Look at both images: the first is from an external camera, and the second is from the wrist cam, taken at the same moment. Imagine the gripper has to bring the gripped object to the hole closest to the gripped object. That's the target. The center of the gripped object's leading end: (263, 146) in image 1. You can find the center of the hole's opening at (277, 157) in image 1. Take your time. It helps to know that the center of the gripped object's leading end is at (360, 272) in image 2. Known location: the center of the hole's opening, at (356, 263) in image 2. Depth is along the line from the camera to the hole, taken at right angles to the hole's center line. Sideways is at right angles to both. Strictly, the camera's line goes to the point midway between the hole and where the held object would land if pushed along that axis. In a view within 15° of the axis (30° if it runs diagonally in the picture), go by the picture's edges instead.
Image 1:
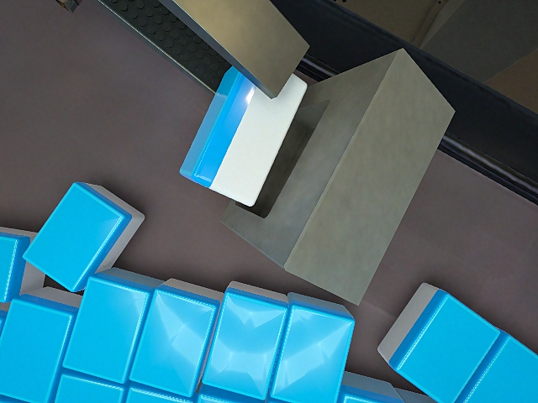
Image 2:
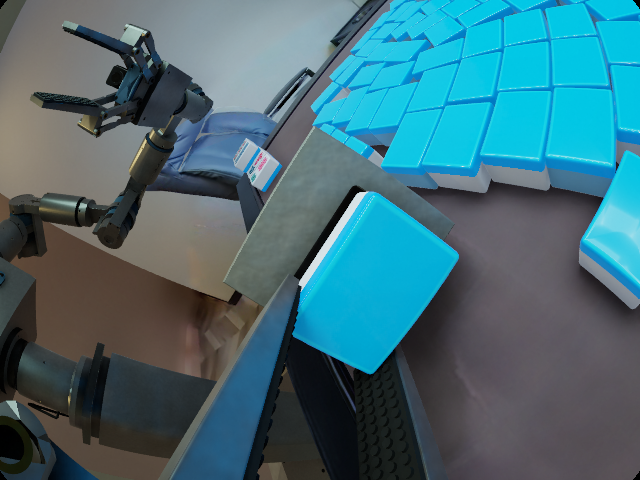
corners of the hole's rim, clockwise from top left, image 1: (285, 112), (331, 98), (265, 219), (233, 204)
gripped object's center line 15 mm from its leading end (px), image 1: (232, 129)
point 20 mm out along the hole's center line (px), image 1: (239, 131)
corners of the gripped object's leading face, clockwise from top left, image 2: (358, 189), (432, 242), (360, 343), (285, 301)
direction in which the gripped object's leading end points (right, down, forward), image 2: [-0.03, -0.16, 0.99]
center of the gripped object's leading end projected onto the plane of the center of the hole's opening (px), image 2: (358, 266)
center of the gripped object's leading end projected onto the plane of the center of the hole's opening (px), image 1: (276, 156)
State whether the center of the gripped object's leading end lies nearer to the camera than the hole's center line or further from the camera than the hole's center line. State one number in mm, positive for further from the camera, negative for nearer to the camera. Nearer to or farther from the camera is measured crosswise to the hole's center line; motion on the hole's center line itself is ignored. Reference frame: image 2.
1.7
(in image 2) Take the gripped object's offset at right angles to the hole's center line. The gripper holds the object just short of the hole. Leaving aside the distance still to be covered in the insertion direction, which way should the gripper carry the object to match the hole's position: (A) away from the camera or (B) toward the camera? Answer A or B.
B
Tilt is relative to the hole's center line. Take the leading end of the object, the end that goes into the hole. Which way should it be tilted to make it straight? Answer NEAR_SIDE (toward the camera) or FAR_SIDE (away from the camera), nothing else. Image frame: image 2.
NEAR_SIDE
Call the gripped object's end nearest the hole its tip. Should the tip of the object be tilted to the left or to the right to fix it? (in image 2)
The tip should be tilted to the right.
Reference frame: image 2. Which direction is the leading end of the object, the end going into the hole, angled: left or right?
left
